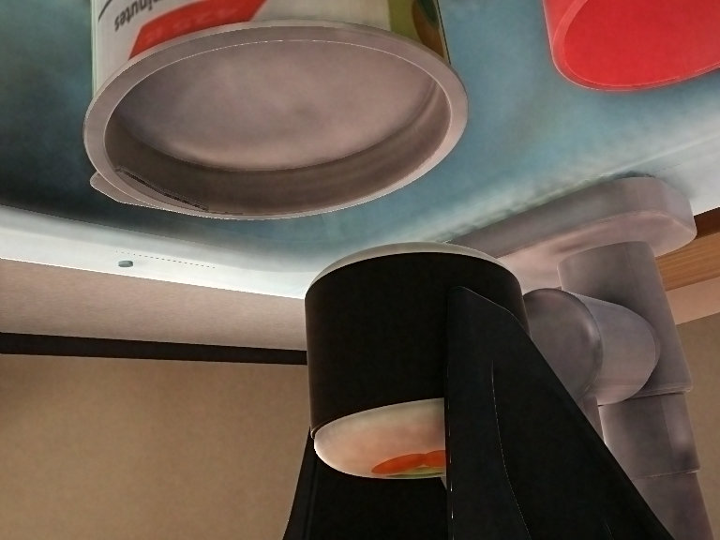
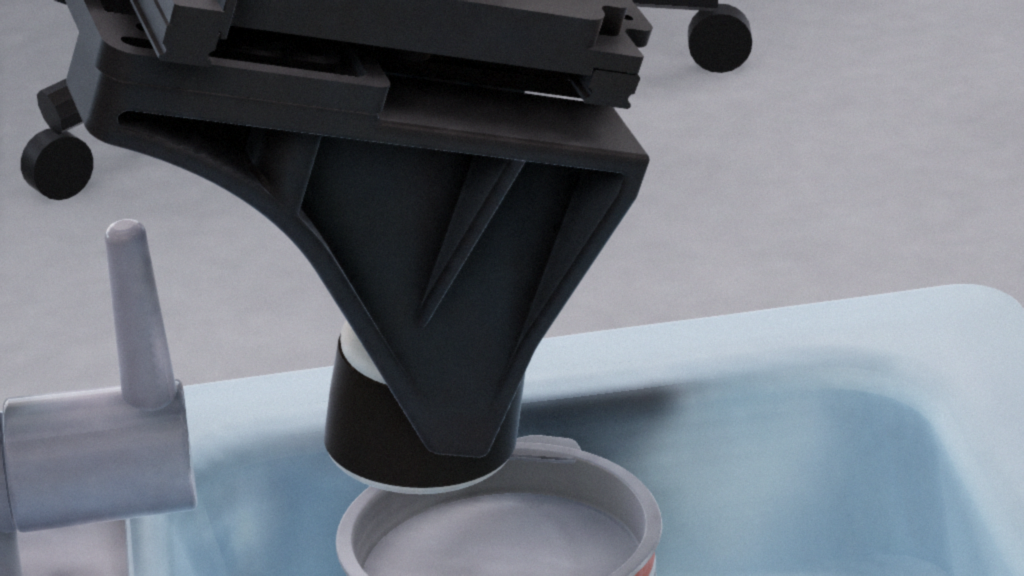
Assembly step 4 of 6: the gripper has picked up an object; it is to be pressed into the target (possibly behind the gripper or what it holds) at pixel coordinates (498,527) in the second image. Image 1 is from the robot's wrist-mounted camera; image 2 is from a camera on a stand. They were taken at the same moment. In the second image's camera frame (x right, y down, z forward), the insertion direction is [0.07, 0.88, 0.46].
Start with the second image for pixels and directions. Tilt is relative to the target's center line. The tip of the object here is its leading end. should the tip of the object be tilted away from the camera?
no
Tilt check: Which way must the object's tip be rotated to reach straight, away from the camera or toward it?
The tip must be rotated 4° toward the camera.
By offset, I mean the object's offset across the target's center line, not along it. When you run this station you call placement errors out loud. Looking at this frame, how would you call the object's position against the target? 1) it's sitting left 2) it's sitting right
1
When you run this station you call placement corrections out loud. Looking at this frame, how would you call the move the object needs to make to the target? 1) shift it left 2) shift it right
2
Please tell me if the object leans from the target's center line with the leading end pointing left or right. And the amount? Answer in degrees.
10° left
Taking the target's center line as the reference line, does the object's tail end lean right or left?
right
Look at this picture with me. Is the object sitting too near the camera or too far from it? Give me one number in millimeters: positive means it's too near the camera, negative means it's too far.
+13.0 mm
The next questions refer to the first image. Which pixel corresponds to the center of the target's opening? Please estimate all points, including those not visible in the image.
[284, 146]
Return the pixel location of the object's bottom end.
[411, 275]
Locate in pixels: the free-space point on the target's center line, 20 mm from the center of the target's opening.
[295, 251]
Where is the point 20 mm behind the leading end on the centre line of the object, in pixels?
[427, 385]
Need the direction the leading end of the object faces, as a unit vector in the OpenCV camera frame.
[-0.09, -0.88, 0.46]
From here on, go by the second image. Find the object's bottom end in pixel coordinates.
[417, 458]
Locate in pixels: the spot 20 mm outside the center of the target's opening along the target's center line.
[491, 443]
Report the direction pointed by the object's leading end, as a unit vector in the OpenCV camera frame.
[-0.11, 0.85, 0.52]
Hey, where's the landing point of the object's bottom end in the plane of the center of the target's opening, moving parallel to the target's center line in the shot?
[427, 568]
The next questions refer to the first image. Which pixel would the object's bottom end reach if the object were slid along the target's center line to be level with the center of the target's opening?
[389, 144]
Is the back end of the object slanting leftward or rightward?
It slants leftward.
